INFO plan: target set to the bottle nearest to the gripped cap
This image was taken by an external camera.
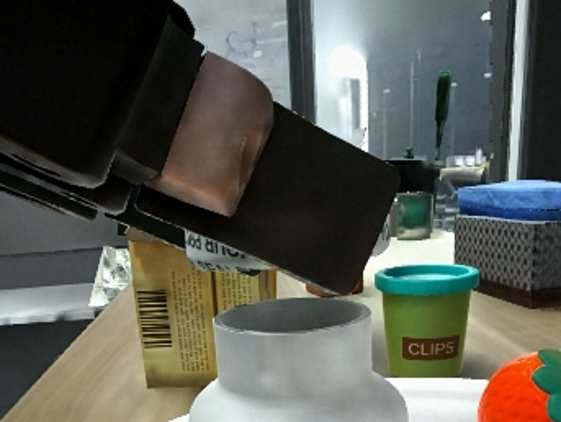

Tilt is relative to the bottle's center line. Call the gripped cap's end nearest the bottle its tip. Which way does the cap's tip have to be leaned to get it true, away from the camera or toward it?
Away
